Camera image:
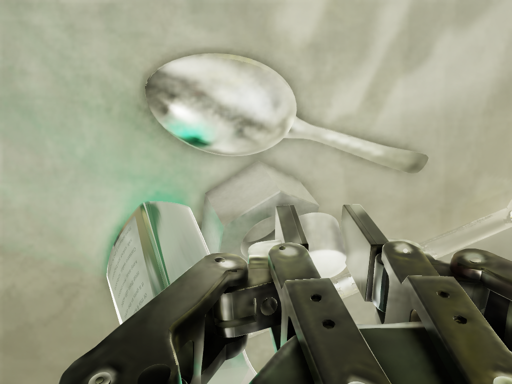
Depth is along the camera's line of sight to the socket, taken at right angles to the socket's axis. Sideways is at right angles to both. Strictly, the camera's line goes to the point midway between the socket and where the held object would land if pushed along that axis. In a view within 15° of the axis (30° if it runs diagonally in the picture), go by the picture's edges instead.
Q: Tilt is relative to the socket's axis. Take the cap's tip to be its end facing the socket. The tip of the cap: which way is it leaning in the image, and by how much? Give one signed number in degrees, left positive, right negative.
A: -19.8°
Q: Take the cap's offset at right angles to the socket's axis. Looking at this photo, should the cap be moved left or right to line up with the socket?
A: It should be moved left.
